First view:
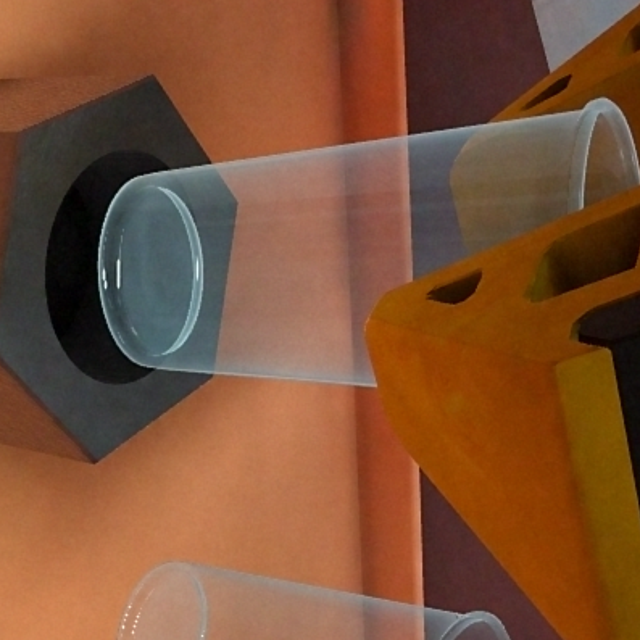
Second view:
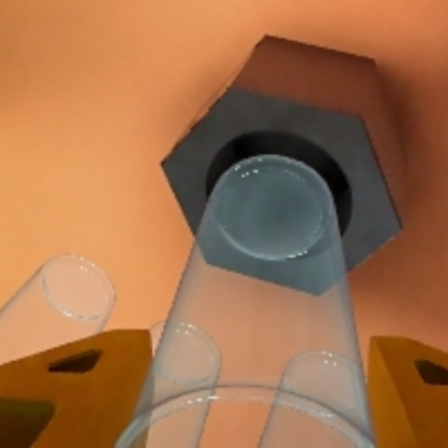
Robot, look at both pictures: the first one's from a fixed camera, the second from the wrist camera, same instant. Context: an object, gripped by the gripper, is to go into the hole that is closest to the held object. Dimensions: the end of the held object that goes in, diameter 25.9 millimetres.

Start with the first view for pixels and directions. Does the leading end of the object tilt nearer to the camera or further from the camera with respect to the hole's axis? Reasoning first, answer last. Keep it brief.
If it were straight, the object would be seen about 50° from end-on
It's seen about 59° from end-on
Its tail end leans 59 - 50 = 9° further from the camera, so its leading end points nearer to the camera
Answer: nearer
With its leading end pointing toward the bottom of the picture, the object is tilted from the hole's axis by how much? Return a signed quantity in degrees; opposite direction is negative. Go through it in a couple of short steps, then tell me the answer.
Leading end at [151, 271]
30 mm back along its center line: [383, 263]
If it were straight, that would be at [365, 290]
The difference has a component of 29.2 px toward the top of the picture
At about 9.21 px/mm, that's 29.2 / 9.21 = 3.2 mm
Its tail end leans asin(3.2 / 30) = 6° that way, so its leading end points toward the bottom of the picture
Answer: 6
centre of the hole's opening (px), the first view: [127, 267]
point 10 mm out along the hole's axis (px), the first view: [191, 273]
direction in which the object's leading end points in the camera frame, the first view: [-0.86, 0.04, 0.51]
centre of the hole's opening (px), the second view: [277, 197]
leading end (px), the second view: [271, 209]
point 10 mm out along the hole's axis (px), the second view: [265, 228]
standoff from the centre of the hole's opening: 3.8 mm
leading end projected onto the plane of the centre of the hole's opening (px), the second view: [276, 197]
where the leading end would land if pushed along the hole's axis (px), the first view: [127, 268]
